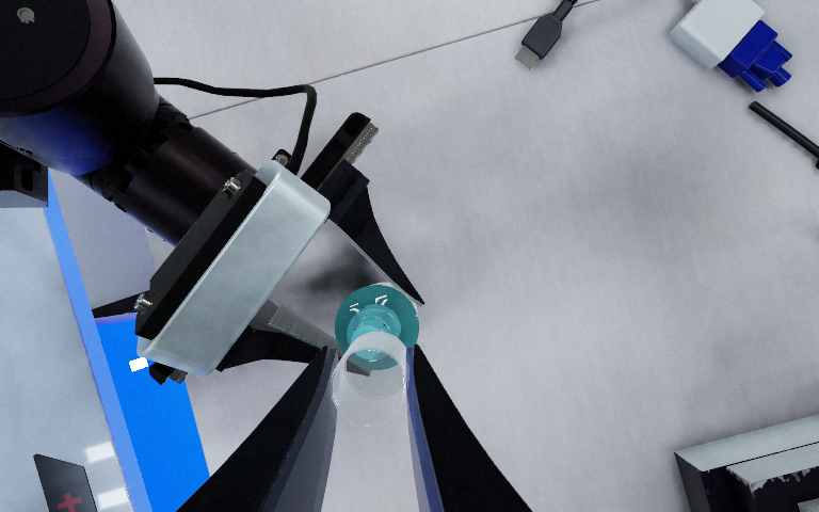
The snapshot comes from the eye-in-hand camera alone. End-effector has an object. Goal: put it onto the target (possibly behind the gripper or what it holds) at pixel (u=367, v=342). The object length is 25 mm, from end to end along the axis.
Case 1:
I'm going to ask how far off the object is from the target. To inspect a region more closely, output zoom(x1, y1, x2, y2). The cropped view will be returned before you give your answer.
zoom(320, 270, 450, 400)
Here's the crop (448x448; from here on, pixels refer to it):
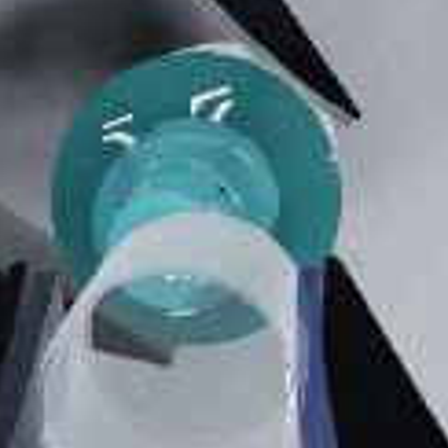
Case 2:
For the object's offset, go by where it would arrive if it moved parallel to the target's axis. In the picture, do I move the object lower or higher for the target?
Move it lower in the picture.
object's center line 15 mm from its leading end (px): (181, 369)
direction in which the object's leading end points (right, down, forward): [0.01, 0.05, 1.00]
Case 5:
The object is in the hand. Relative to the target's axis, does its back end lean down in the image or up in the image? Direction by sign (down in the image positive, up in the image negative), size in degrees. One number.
-1
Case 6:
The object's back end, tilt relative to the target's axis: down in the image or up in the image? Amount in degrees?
1 degree up
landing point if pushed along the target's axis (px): (236, 233)
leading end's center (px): (198, 327)
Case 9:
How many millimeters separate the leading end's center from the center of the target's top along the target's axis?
Hard to tell when looking along the axis: roughly 35 to 54 mm. A side view would settle it.
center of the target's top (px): (162, 249)
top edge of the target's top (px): (162, 189)
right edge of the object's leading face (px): (313, 327)
